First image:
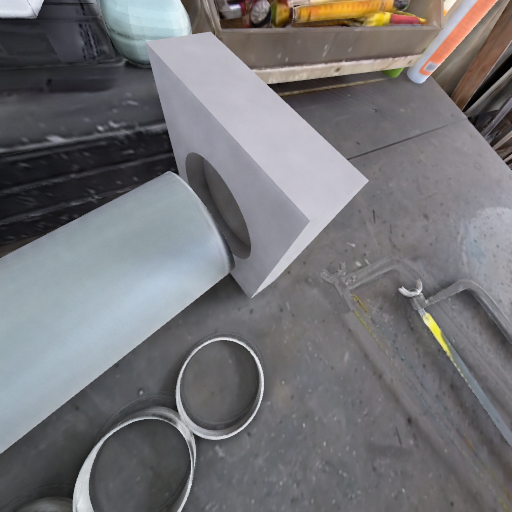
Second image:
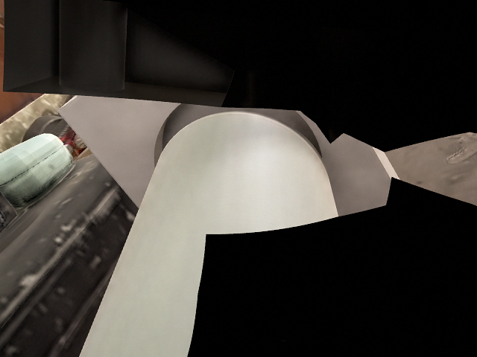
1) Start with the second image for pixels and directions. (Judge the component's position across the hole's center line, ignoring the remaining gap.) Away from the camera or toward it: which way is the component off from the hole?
away
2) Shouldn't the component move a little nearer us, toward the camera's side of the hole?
Yes
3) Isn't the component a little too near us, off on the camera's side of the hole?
No
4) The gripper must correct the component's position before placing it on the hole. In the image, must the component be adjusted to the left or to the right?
To the left
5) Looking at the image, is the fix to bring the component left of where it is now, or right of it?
The fix is to bring it left.
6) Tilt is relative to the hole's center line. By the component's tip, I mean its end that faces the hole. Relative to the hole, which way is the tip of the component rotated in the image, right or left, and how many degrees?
Left, 4 degrees
